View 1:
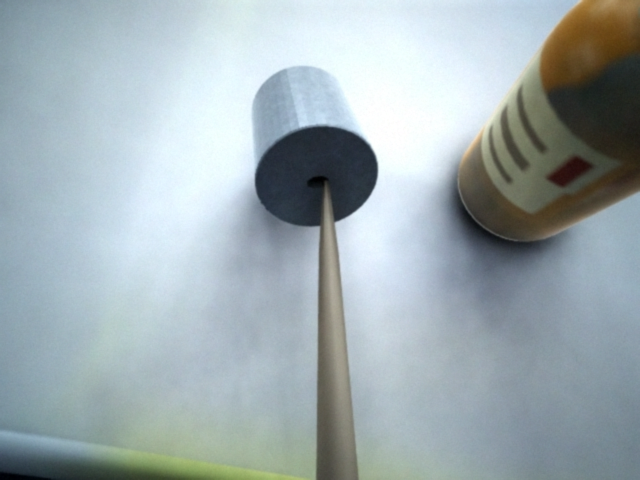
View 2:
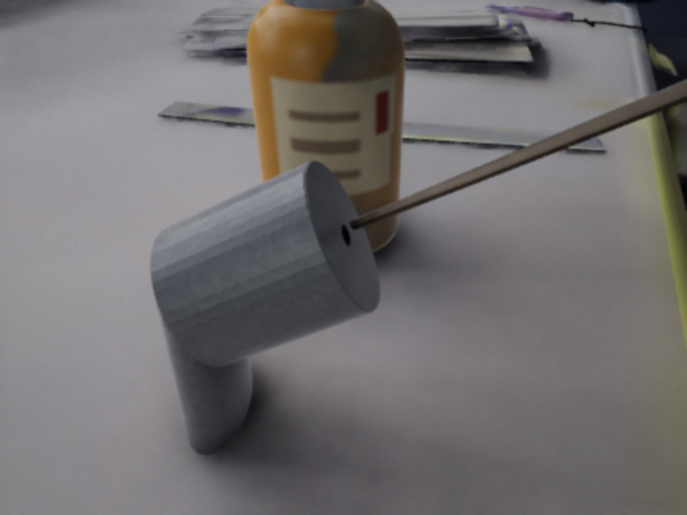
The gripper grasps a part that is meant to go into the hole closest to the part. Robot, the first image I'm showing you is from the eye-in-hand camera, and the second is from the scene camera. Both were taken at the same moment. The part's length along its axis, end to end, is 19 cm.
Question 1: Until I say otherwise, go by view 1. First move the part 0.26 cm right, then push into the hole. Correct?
Not yet. That move goes the wrong way. Swing the part's rear end 7.5 deg right and 5.1 deg away from the camera, pivoting on its leading end. Shift the part 0.26 cm left. Then guide it straight in.
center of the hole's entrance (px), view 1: (318, 182)
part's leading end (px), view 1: (326, 183)
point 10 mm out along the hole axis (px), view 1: (322, 200)
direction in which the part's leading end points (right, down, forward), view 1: [-0.01, -0.68, 0.73]
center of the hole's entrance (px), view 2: (346, 235)
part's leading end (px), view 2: (352, 225)
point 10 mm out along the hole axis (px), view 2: (379, 221)
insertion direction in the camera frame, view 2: [-0.89, 0.35, 0.29]
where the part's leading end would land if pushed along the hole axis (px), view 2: (345, 228)
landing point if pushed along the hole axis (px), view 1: (325, 179)
